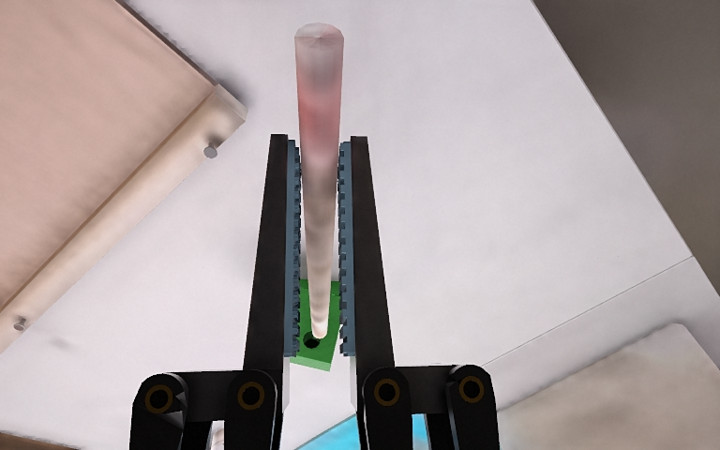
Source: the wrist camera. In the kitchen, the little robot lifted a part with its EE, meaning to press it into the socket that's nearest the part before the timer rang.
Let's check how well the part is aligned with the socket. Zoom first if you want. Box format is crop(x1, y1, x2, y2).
crop(270, 310, 370, 410)
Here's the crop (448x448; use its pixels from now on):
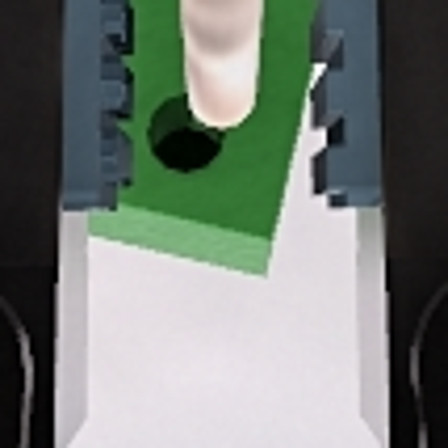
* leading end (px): (221, 95)
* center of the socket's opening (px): (186, 132)
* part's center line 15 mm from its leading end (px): (221, 50)
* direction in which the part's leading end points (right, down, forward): [-0.07, 0.55, 0.83]
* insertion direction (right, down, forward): [-0.09, 0.45, 0.89]
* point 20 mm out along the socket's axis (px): (185, 98)
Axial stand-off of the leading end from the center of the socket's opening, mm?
Unclear from nearly end-on: probably 9 to 40 mm. A look from the side would help.
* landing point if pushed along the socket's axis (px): (219, 152)
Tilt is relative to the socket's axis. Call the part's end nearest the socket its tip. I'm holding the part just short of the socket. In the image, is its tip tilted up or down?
Down
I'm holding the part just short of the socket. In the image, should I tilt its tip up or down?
Up
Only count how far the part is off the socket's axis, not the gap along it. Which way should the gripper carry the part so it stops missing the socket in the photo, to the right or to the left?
It should carry it to the left.
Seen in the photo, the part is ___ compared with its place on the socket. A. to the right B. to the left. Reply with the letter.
A
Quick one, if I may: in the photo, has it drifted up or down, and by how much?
Down, 3 mm
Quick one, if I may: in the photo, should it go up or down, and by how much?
Up, 3 mm
